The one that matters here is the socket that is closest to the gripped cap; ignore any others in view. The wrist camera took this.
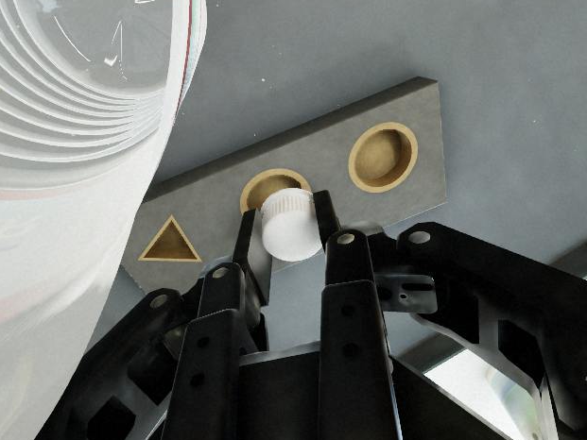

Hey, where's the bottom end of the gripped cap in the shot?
[291, 214]
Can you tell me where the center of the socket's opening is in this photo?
[276, 203]
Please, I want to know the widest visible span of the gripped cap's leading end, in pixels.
63 px
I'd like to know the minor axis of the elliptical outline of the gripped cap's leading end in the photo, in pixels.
51 px
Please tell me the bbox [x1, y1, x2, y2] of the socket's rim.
[246, 174, 306, 228]
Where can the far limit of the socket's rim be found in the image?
[286, 226]
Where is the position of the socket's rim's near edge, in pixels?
[266, 177]
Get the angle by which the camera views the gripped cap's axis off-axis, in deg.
35 degrees
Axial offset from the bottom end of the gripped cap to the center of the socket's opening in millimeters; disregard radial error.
20.7 mm
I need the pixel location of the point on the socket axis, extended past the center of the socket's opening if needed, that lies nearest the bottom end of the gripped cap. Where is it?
[285, 224]
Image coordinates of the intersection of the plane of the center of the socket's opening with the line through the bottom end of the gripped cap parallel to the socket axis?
[282, 194]
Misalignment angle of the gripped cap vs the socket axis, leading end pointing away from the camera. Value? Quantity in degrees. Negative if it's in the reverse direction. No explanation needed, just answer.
-2
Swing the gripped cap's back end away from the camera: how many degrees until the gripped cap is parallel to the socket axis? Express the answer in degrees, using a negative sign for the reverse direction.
-2
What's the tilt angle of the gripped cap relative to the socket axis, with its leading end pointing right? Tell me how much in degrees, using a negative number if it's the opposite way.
11
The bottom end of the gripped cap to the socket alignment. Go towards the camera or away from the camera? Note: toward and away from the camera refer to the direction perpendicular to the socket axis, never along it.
Away
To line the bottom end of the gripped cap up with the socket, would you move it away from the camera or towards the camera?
Away
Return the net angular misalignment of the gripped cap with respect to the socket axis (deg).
11 degrees
